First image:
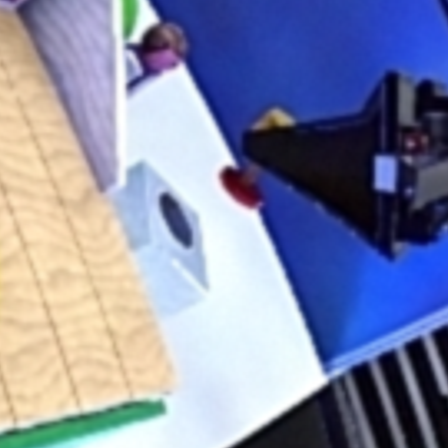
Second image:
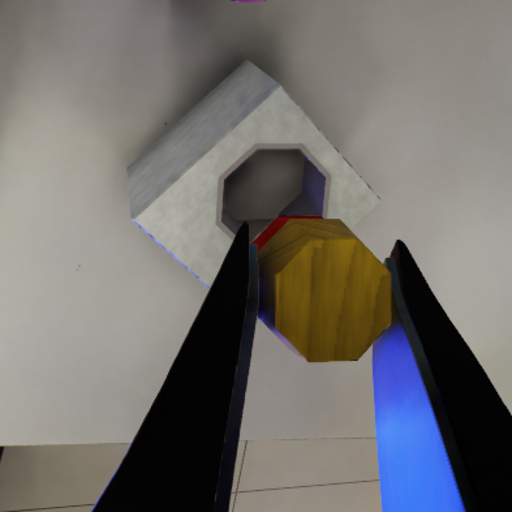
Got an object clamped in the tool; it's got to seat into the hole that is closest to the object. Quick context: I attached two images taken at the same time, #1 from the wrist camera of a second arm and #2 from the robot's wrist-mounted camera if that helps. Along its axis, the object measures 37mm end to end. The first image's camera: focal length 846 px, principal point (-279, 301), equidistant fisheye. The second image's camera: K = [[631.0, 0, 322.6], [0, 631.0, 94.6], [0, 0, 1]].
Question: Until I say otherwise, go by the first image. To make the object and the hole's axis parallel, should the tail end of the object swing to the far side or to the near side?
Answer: far side

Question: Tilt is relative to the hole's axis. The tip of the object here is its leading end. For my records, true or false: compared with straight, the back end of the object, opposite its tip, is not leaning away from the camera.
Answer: True

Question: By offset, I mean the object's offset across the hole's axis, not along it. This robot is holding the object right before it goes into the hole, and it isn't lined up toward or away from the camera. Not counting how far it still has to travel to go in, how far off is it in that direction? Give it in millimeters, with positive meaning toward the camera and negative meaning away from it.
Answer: +3.6 mm

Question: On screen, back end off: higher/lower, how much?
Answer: Higher, 19°

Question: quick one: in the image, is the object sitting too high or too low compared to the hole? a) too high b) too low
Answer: b

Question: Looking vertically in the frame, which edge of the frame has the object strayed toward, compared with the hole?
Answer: The bottom edge
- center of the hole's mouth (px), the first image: (176, 220)
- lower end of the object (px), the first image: (238, 190)
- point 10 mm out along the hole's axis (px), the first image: (194, 210)
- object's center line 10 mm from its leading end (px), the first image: (252, 173)
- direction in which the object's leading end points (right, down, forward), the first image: [-0.25, 0.63, 0.74]
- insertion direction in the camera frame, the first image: [-0.51, 0.39, 0.76]
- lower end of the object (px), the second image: (296, 266)
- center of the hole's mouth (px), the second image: (274, 199)
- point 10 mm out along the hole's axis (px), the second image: (284, 214)
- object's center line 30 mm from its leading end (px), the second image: (325, 291)
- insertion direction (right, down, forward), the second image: [-0.32, -0.21, 0.93]
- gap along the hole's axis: 33.3 mm
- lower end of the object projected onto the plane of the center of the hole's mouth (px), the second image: (260, 207)
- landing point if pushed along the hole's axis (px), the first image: (176, 225)
